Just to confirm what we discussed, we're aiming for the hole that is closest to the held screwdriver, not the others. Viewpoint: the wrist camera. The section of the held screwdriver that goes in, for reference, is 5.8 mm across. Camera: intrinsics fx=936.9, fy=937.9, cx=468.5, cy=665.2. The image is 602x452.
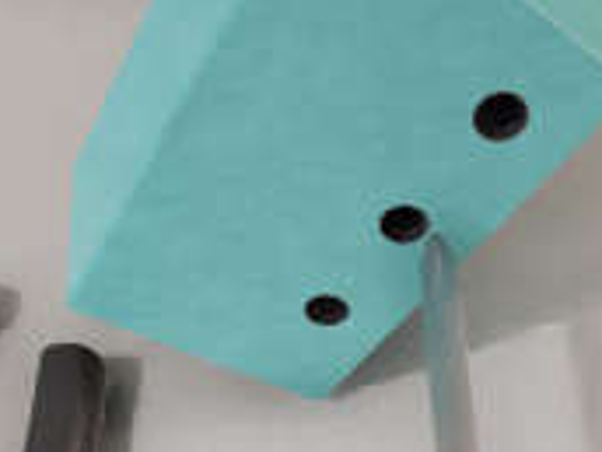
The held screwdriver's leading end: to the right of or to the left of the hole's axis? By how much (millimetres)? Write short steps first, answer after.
Leading end at (434, 234), hole at (404, 224)
Gap along the axis ≈ 2.4 mm
Pushed straight in, it lands at (433, 221)
Its miss has a component of 29.5 px to the right
Scale that way ≈ 6.7 px/mm
Offset = 29.5 / 6.7 = 4.4 mm
Final answer: 4.4 mm right
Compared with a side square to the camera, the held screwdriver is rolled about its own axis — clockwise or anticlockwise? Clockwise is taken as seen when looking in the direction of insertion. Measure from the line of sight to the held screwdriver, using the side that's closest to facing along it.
Clockwise
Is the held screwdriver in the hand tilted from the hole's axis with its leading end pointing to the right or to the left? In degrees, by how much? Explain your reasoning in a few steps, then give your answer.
Leading end at (434, 234)
30 mm back along its center line: (451, 403)
If it were straight, that would be at (450, 406)
The difference has a component of 0.9 px to the right
At about 7.28 px/mm, that's 0.9 / 7.28 = 0.1 mm
Its tail end leans asin(0.1 / 30) = 0° that way
Final answer: 0 degrees
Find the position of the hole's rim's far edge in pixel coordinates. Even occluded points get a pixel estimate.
(405, 242)
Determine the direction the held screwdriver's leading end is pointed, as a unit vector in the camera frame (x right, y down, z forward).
[-0.09, -0.93, 0.35]
